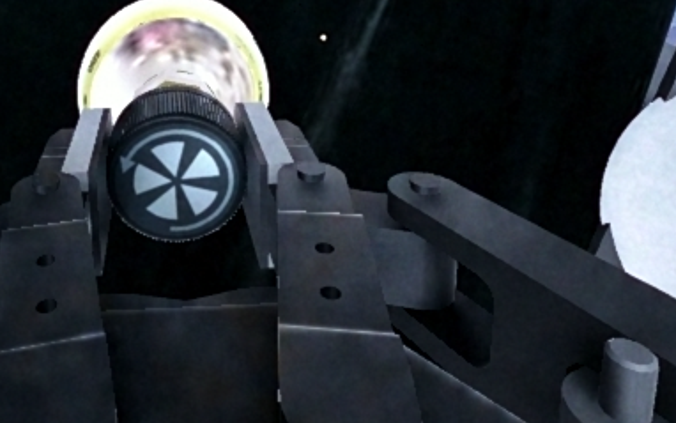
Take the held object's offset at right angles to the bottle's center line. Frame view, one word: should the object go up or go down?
up
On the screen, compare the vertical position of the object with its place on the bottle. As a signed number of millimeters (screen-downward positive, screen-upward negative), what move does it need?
-3.3 mm
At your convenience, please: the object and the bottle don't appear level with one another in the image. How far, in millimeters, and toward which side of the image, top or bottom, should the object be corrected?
Toward the top, 3.3 mm
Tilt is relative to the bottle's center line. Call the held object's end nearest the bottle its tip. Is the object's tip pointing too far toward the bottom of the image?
No
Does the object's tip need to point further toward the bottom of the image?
Yes
